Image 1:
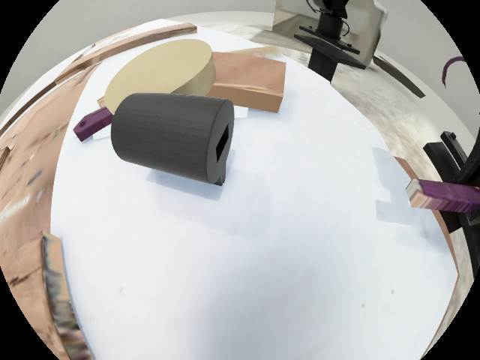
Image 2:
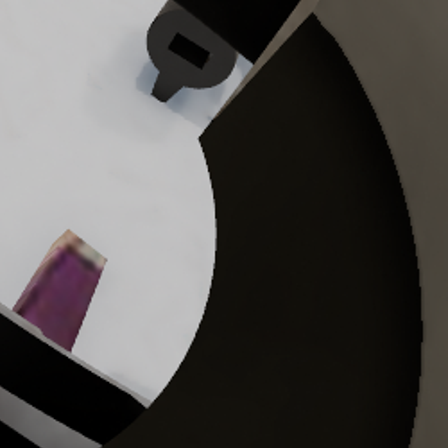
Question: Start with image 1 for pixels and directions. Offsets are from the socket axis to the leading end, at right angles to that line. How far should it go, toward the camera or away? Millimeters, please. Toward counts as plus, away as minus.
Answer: -2.5 mm
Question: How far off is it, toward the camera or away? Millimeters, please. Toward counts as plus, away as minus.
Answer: +2.5 mm
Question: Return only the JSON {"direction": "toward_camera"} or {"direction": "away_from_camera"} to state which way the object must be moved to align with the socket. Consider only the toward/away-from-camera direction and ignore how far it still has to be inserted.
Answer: {"direction": "away_from_camera"}
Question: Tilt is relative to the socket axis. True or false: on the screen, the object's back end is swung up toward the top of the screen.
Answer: True
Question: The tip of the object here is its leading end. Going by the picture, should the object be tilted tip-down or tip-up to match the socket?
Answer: tip-up
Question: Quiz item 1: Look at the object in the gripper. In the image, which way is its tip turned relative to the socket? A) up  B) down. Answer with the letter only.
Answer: B
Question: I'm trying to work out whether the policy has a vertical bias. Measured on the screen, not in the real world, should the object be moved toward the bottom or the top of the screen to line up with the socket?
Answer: Bottom
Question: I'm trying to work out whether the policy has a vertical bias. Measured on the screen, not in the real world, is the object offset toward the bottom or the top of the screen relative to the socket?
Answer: Top
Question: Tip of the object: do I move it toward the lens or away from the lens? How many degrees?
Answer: Toward the lens, 8°
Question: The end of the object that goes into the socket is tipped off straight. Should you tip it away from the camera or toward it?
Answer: toward
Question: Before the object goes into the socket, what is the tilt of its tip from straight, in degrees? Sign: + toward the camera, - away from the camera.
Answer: -8°
